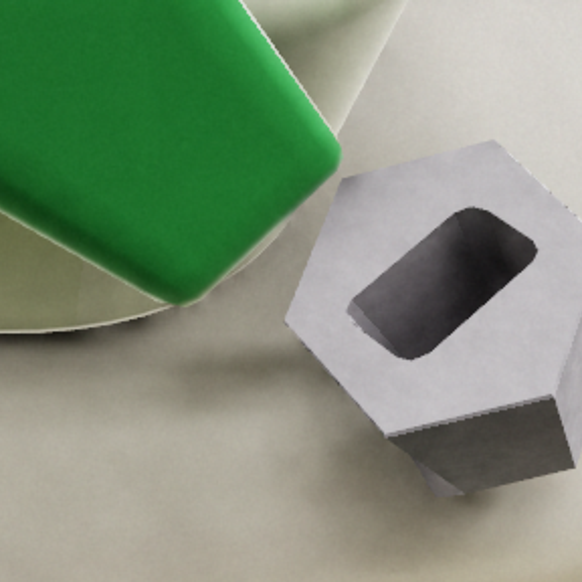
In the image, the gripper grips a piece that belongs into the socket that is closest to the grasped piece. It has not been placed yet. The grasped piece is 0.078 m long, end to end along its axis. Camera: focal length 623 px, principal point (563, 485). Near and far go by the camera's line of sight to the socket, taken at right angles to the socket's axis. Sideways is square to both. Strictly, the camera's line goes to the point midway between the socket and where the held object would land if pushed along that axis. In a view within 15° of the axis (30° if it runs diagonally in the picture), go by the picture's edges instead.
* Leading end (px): (237, 214)
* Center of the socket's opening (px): (441, 280)
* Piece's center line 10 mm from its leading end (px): (150, 138)
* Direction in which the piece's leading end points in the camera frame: [0.15, 0.15, 0.98]
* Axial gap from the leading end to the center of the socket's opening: 28 mm
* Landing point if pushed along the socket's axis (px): (360, 339)
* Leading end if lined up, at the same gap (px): (358, 128)
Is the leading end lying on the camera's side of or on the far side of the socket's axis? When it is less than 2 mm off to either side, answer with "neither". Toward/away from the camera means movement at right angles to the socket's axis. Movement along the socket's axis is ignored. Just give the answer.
neither
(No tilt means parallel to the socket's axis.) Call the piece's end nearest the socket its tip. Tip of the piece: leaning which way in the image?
Right
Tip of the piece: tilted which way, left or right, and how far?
4° to the right
